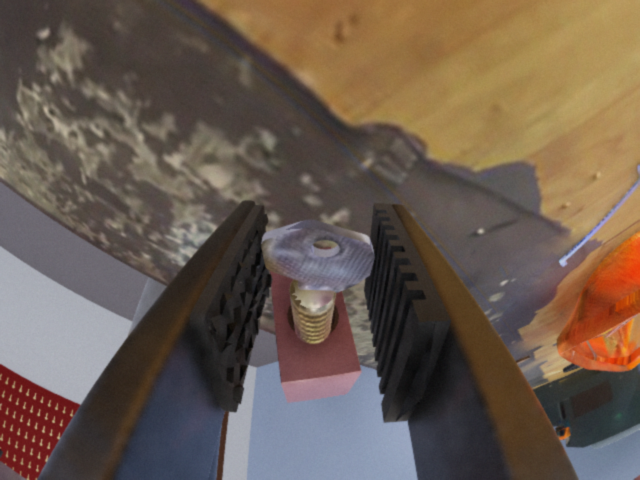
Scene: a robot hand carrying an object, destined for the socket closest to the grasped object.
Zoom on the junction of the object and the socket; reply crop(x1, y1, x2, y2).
crop(230, 240, 400, 410)
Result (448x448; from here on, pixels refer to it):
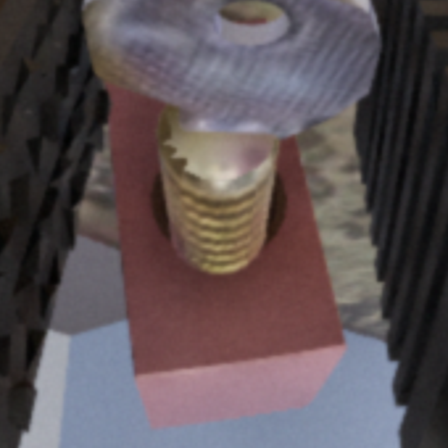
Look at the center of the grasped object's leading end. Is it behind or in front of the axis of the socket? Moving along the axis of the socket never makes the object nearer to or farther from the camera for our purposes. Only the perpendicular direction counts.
in front
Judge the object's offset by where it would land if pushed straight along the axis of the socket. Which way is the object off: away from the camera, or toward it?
toward
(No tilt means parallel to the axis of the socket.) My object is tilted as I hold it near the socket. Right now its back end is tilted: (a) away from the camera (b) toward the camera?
b
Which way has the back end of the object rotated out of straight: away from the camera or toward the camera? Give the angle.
Toward the camera, 3°
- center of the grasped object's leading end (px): [217, 232]
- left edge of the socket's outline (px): [159, 194]
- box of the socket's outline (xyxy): [160, 147, 277, 252]
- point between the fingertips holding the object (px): [241, 23]
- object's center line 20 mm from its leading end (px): [218, 166]
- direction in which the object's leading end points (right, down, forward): [-0.02, 0.61, 0.79]
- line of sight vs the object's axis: 21°
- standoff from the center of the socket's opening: 2.7 mm
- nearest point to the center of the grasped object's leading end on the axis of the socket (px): [219, 189]
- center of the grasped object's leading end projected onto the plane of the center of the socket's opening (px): [217, 240]
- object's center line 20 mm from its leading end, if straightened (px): [222, 157]
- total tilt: 4°
